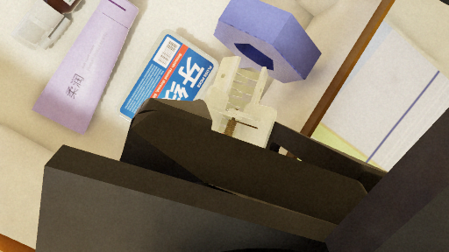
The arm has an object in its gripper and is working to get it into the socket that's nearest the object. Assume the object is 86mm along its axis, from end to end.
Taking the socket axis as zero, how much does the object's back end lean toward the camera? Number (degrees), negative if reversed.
1
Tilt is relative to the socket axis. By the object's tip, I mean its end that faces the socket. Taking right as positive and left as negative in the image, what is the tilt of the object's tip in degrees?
-13°
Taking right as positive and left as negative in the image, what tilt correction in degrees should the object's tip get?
13°
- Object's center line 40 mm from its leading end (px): [227, 121]
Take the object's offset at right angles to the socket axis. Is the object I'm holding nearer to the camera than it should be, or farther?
It's nearer than it should be.
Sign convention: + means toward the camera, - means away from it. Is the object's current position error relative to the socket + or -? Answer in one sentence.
The error is +.
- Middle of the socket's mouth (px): [255, 56]
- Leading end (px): [247, 64]
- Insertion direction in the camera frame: [0.53, -0.85, -0.01]
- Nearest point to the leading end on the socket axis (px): [246, 69]
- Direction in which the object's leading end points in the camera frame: [0.33, -0.94, 0.00]
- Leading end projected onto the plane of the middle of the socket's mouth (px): [256, 50]
